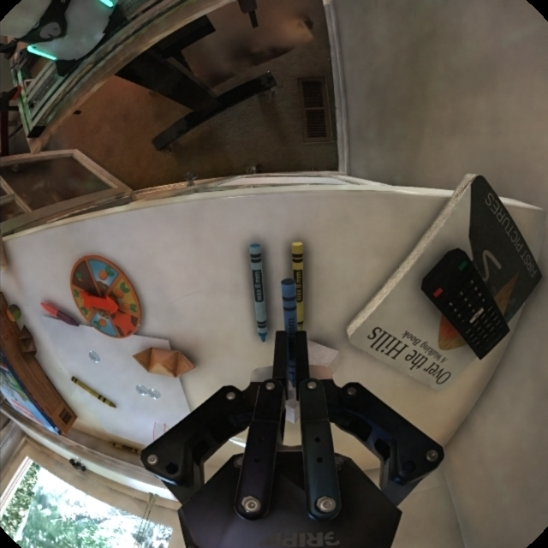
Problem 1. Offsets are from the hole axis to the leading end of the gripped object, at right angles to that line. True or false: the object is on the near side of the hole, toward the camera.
False
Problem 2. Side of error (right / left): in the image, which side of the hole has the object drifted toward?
Right
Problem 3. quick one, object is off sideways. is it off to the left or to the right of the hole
to the right
